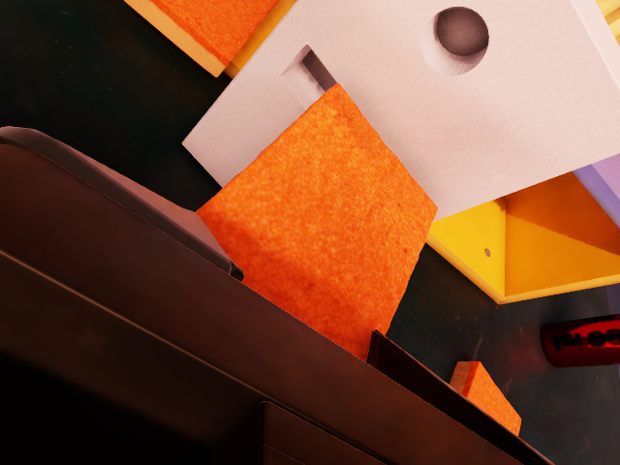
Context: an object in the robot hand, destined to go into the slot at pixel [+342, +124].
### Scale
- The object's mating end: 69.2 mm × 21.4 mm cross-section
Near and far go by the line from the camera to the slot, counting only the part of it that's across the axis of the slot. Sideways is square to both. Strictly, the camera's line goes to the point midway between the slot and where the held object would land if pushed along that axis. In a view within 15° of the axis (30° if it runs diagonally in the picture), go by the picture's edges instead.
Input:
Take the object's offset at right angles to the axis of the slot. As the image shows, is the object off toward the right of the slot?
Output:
Yes
